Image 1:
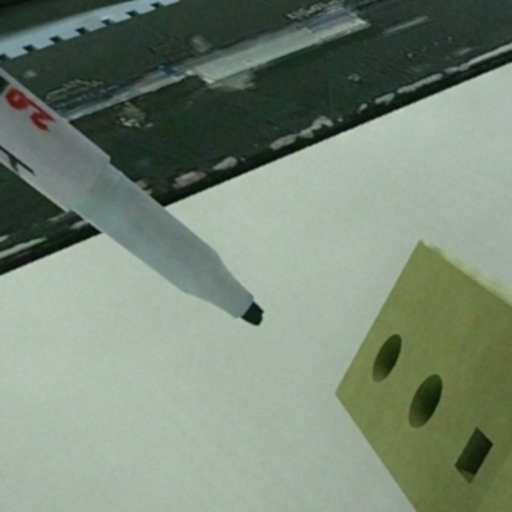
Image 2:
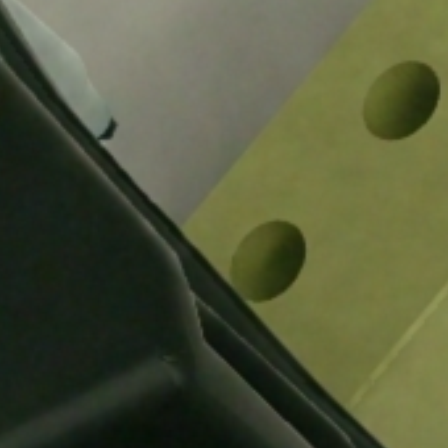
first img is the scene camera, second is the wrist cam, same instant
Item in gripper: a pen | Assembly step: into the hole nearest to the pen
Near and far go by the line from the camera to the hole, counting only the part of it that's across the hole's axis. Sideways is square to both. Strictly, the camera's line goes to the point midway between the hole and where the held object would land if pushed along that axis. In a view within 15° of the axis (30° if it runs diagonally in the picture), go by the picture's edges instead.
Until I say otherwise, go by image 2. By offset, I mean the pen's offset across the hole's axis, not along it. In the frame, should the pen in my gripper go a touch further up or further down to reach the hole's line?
down
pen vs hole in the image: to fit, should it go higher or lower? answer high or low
low
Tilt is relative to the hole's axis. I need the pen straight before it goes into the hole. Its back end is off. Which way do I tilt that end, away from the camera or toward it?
Away from the camera.
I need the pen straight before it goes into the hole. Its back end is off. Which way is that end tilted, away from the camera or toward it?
Toward the camera.
